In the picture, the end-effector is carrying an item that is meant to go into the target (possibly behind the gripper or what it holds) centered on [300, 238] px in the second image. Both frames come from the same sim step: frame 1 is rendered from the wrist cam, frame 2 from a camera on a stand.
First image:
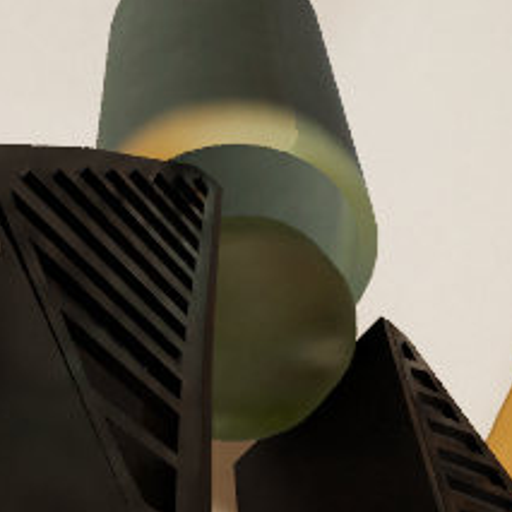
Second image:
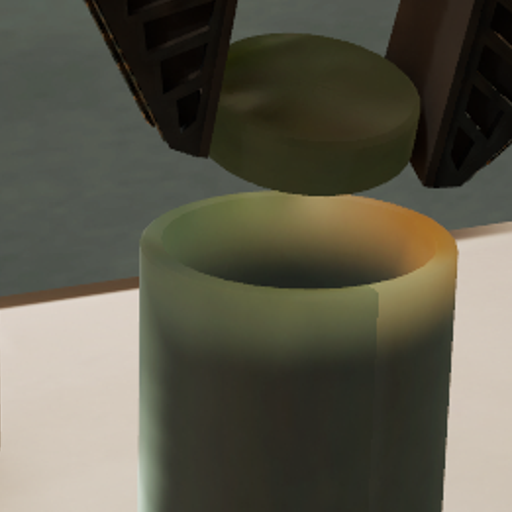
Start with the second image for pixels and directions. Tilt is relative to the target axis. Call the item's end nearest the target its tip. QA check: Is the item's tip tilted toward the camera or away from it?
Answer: The tip is tilted 16° away from the camera.
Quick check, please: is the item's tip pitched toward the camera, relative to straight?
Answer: No
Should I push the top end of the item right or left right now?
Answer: Left
